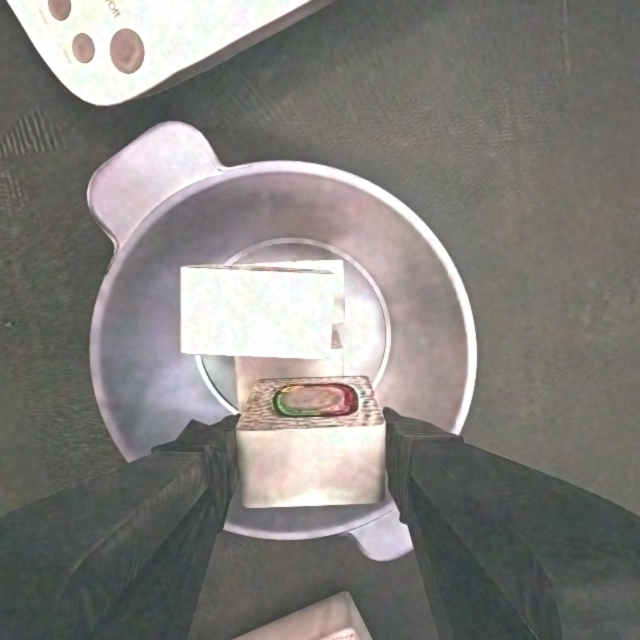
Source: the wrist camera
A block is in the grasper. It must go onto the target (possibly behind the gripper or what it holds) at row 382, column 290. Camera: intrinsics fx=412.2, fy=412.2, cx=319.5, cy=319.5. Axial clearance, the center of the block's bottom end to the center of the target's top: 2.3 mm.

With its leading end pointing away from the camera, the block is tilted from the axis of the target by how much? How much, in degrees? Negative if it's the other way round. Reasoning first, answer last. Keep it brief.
If it were straight, the block would be seen about 20° from end-on
It's seen about 24° from end-on
Its tail end leans 24 - 20 = 4° farther from the camera, so its leading end points closer to the camera
Answer: -4

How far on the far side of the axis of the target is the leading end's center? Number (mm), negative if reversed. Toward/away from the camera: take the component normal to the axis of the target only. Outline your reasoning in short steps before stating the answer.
Leading end at [313, 406], target at [290, 382]
Gap along the axis ≈ 2.3 mm
Pushed straight on, it lands at [313, 403]
Its miss has a component of 21.5 px farther from the camera
Scale that way ≈ 2.83 px/mm
Offset = 21.5 / 2.83 = 7.6 mm
Answer: 7.6
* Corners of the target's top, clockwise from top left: [234, 354], [342, 348], [345, 408], [239, 415]
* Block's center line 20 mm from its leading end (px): [313, 435]
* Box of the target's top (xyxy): [234, 348, 345, 415]
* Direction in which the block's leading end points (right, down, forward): [-0.01, -0.21, 0.98]
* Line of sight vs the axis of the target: 17°
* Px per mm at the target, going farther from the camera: 2.9
